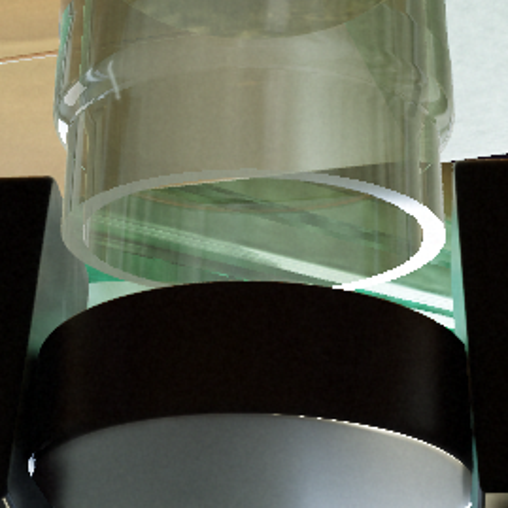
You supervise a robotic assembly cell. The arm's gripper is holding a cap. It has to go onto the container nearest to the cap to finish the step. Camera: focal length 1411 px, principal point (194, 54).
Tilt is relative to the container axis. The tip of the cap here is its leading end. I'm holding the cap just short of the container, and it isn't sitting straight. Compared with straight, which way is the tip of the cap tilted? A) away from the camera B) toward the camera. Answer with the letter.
A
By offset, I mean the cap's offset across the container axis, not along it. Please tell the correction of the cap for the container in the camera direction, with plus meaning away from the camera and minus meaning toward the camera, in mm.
-7.2 mm
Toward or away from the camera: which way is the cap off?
Away from the camera
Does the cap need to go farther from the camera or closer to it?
Closer to the camera, by 7.2 mm.
